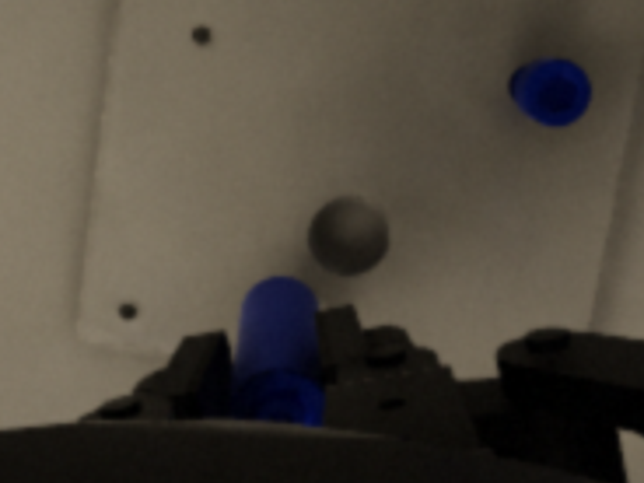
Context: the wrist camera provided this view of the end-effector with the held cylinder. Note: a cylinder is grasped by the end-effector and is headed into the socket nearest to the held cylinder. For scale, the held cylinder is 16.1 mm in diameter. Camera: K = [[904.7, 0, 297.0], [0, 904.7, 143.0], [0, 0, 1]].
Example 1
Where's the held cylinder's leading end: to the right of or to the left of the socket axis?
Left
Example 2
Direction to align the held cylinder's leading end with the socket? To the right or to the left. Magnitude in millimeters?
Right, 16.2 mm
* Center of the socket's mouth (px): (349, 236)
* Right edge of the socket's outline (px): (389, 231)
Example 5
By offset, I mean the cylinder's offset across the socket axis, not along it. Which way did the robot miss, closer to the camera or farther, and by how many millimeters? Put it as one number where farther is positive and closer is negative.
+11.1 mm
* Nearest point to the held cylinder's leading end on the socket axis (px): (353, 252)
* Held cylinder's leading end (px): (280, 314)
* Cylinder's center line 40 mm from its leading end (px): (280, 395)
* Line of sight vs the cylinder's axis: 19°
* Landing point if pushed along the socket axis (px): (280, 295)
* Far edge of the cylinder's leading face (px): (285, 352)
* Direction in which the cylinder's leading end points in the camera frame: [-0.02, -0.14, 0.99]
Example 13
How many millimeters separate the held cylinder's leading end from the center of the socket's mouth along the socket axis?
Can't tell exactly at this size: probably 0 to 20 mm. A closer look would help.
